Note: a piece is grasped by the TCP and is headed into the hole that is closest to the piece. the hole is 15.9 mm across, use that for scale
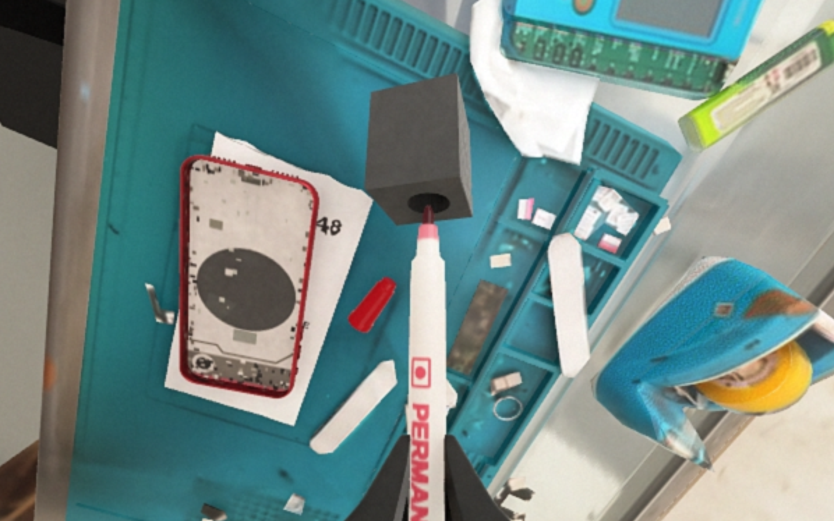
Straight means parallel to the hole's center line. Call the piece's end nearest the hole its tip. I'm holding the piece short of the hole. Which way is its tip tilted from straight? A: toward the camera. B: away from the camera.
A
